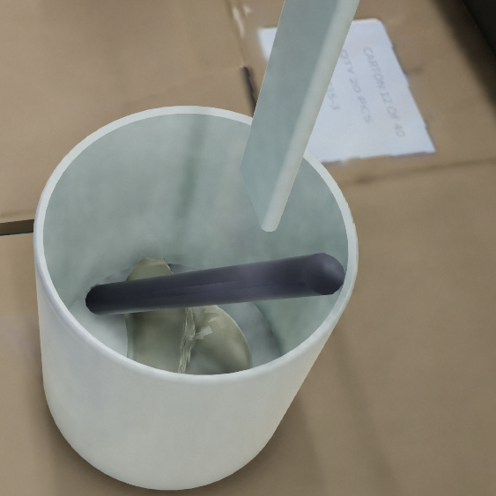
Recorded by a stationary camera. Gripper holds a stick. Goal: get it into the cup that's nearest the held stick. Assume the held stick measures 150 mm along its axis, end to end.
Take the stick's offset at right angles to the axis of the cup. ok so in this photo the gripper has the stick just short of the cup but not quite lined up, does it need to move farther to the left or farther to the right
farther to the left
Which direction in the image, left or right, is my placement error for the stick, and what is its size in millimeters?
Right, 12.8 mm
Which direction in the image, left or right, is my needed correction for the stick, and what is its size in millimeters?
Left, 12.8 mm
